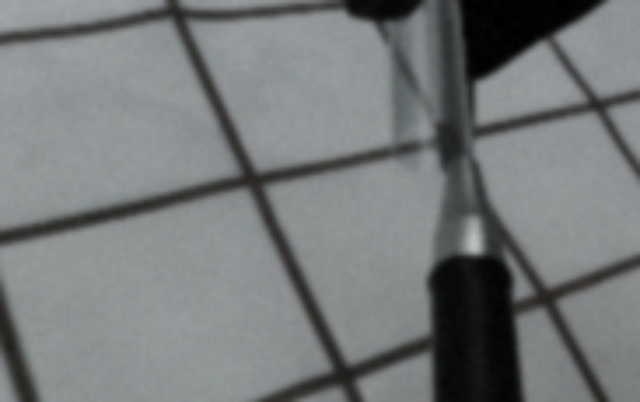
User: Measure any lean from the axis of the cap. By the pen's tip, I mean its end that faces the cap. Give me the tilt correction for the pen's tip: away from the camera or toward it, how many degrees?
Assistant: Toward the camera, 5°
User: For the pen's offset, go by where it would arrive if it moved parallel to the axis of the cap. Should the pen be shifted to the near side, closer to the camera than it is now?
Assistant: No
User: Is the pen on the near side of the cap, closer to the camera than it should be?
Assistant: Yes
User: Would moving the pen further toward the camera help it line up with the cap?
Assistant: No
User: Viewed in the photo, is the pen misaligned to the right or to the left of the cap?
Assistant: Right
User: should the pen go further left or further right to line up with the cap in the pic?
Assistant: further left
